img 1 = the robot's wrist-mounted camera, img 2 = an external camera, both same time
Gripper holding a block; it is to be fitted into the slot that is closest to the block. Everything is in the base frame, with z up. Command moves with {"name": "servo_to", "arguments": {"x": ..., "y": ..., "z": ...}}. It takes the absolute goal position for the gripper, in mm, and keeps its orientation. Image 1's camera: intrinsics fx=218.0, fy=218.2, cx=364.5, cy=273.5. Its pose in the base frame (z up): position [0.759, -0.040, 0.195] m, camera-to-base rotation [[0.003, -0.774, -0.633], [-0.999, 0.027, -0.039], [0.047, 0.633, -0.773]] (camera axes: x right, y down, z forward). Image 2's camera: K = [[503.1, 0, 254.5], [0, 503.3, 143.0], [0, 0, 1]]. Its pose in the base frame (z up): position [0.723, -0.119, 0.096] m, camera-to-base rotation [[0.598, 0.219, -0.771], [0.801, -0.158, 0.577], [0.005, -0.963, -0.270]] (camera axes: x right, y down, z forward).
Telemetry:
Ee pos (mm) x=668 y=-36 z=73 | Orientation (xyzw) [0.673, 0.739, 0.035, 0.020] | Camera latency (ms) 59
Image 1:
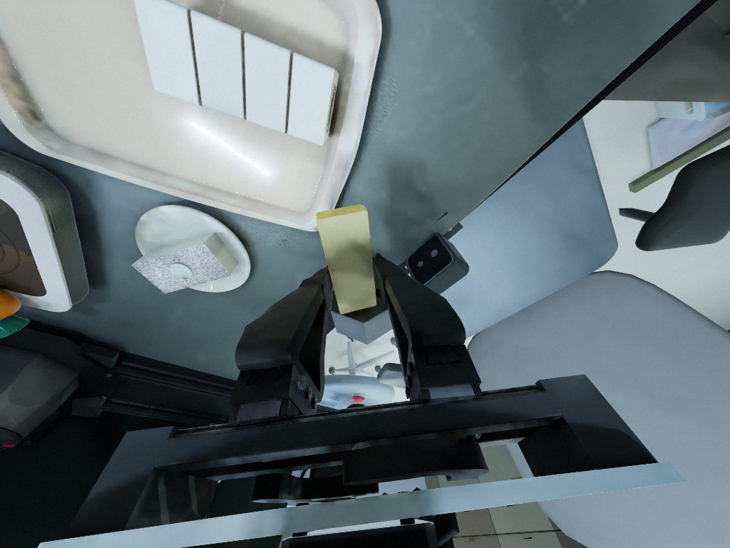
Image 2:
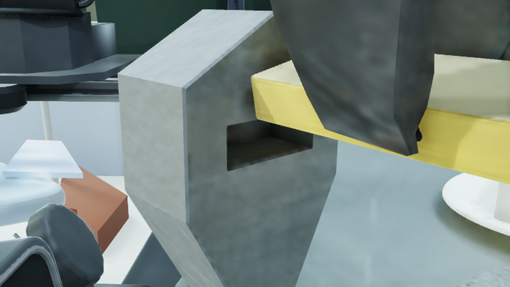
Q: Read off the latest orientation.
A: [0.673, 0.739, 0.035, 0.020]

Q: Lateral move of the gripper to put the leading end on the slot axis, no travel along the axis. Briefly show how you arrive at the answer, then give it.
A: Now at x=668 y=-36 z=73
Move by x=0 y=-4 z=-14
x: 668 + 0 = 668
y: -36 - 4 = -40
z: 73 - 14 = 59
Answer: {"name": "servo_to", "arguments": {"x": 668, "y": -40, "z": 59}}
